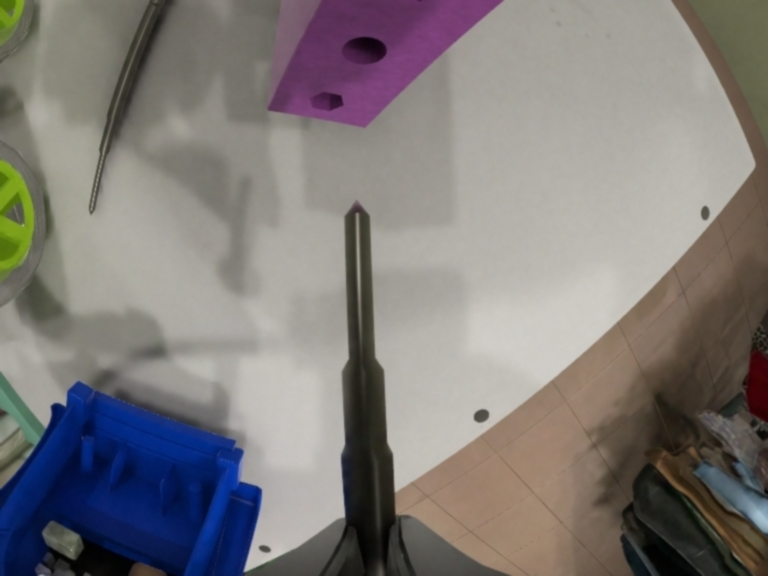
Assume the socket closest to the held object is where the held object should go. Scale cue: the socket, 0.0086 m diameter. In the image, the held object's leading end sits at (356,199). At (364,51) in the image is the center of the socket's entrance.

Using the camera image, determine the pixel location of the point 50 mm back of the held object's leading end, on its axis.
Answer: (368,485)
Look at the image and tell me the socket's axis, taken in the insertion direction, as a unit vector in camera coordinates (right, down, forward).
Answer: [-0.03, -0.99, 0.11]
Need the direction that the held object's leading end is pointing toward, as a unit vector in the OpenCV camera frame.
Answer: [-0.04, -0.99, 0.10]
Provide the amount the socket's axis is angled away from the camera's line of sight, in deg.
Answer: 49.4 deg
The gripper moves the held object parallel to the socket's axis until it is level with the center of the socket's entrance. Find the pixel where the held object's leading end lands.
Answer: (355,66)
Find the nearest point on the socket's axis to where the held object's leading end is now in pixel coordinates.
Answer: (366,189)
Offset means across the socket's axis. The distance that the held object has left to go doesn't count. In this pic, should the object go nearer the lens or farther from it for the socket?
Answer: Nearer
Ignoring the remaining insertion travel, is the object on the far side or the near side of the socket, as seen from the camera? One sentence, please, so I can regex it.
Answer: It is on the far side.
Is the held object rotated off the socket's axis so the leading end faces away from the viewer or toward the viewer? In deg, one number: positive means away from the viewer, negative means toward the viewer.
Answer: -0.3
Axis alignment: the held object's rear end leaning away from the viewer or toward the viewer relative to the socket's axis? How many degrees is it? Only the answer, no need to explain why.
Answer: Away, 0.3 deg
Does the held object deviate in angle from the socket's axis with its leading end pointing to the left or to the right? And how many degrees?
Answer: Left, 0.6 deg
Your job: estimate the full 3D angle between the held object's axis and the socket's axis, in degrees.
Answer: 0.7 deg
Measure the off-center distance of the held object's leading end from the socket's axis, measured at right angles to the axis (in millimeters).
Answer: 5 mm
